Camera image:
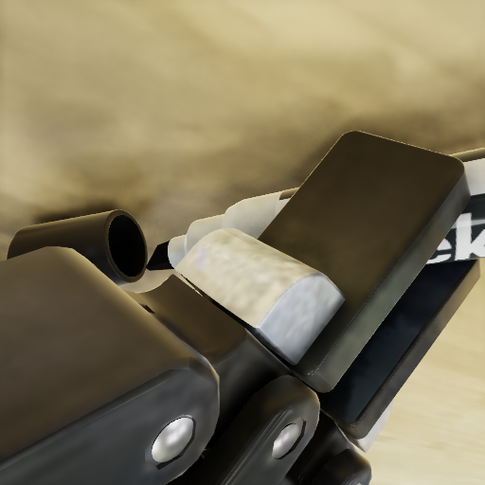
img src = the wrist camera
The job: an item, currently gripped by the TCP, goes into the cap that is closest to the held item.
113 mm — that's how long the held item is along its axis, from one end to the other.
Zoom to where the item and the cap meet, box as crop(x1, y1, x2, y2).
crop(30, 190, 210, 370)
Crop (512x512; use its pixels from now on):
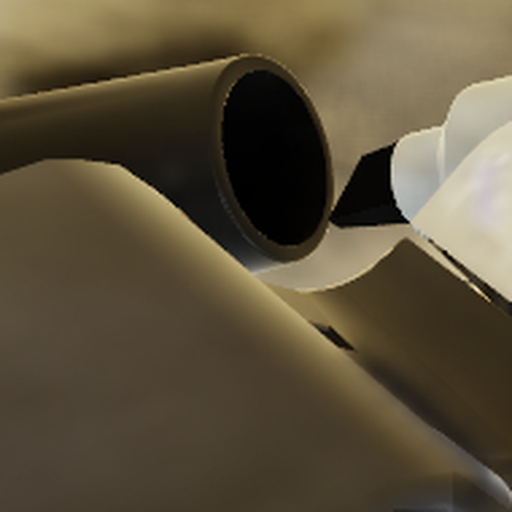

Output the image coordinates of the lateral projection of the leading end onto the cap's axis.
[309, 149]

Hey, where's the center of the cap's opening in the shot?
[277, 157]

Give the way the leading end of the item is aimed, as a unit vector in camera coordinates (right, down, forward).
[-0.91, 0.15, 0.40]

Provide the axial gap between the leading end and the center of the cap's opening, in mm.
3

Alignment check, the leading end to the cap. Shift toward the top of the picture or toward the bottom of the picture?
Up

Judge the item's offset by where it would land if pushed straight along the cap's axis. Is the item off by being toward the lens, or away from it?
Away from the lens, 2 mm.

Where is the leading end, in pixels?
[335, 205]

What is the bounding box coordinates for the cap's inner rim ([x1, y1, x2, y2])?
[221, 70, 326, 245]

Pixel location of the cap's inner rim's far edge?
[322, 148]

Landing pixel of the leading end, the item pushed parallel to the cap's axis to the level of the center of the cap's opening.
[303, 212]
